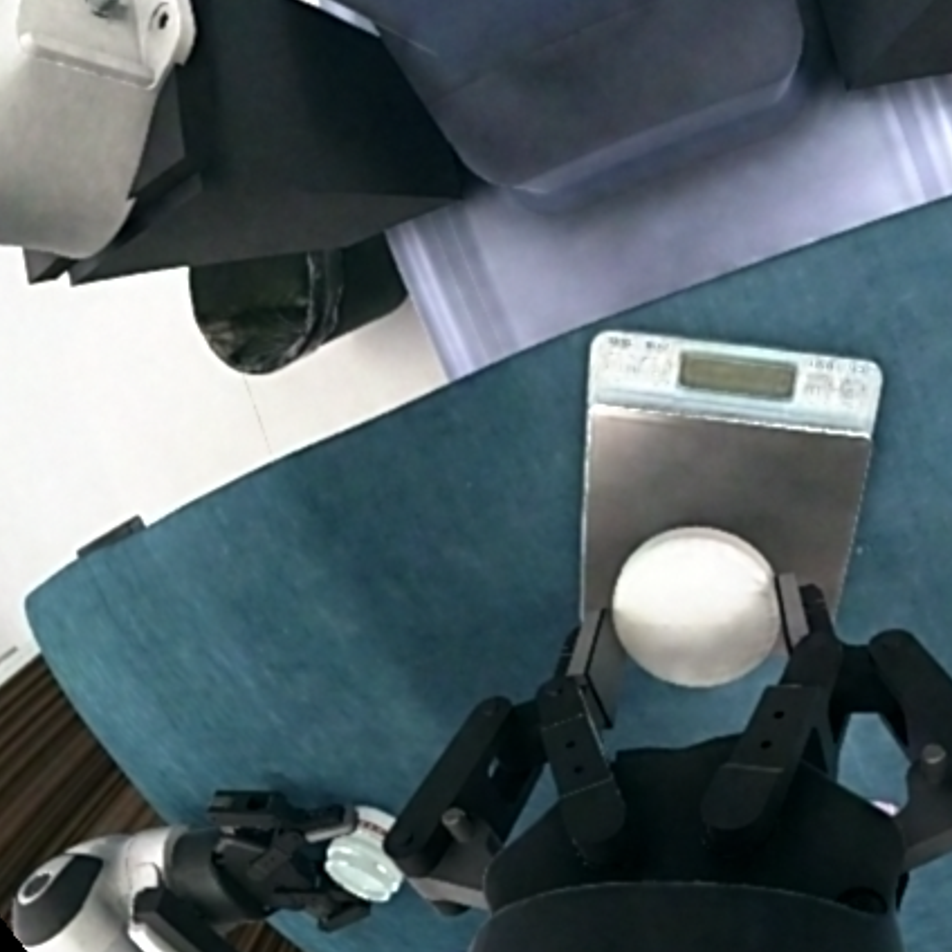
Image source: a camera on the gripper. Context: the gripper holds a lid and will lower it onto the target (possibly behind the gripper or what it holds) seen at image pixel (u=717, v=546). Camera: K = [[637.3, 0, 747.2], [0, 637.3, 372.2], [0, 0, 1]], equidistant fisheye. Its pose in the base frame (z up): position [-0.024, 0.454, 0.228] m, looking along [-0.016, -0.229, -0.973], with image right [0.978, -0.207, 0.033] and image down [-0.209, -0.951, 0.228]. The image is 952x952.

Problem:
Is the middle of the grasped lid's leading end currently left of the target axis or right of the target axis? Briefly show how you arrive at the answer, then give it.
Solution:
Leading end at (698, 603), target at (717, 546)
Gap along the axis ≈ 29.0 mm
Pushed straight on, it lands at (700, 561)
Its miss has a component of 16.1 px left
Scale that way ≈ 2.67 px/mm
Offset = 16.1 / 2.67 = 6.0 mm
Answer: left

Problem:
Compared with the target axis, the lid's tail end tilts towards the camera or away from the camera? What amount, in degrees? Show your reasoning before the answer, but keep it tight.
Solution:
Leading end at (698, 603)
10 mm back along its center line: (696, 616)
If it were straight, that would be at (696, 620)
The difference has a component of 3.8 px towards the camera
At about 2.48 px/mm, that's 3.8 / 2.48 = 1.5 mm
Its tail end leans asin(1.5 / 10) = 9° that way, so its leading end points away from the camera
Answer: towards, 9 deg

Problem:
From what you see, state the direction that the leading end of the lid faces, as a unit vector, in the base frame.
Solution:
[-0.01, -0.16, -0.99]

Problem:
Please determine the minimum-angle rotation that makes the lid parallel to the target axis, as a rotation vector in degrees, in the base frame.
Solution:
[9, -1, 0]

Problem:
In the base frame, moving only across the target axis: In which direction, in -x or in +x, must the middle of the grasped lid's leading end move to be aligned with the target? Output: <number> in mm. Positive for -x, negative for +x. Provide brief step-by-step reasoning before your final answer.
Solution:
Move right ≈ 6.0 mm, along [0.96, -0.27, 0.00]
Move away from the camera ≈ -6.7 mm, along [-0.27, -0.96, 0.00]
x: 6.0 × 0.96 + -6.7 × -0.27 = 7.6 mm
Answer: -7.6

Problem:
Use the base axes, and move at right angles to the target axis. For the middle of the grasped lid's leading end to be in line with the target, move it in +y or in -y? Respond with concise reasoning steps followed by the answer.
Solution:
Move right ≈ 6.0 mm, along [0.96, -0.27, 0.00]
Move away from the camera ≈ -6.7 mm, along [-0.27, -0.96, 0.00]
y: 6.0 × -0.27 + -6.7 × -0.96 = 4.8 mm
Answer: +y

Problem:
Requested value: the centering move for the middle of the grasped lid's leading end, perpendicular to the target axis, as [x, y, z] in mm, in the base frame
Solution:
[7.6, 4.8, 0.0]

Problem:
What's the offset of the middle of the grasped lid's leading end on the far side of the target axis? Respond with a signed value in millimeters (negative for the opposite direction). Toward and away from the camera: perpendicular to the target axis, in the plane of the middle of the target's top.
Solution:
6.7

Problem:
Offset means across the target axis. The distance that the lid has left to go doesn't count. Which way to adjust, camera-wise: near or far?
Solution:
Near.

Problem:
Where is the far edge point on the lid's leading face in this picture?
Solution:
(695, 672)

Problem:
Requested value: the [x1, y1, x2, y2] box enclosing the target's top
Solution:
[581, 402, 875, 659]

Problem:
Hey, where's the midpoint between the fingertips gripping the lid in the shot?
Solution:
(696, 621)

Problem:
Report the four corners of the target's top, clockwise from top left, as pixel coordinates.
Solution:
(589, 402), (875, 434), (826, 659), (581, 635)

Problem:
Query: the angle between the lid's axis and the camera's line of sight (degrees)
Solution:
25 deg

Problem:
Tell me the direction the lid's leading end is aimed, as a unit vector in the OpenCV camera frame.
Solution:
[-0.01, -0.08, 1.00]
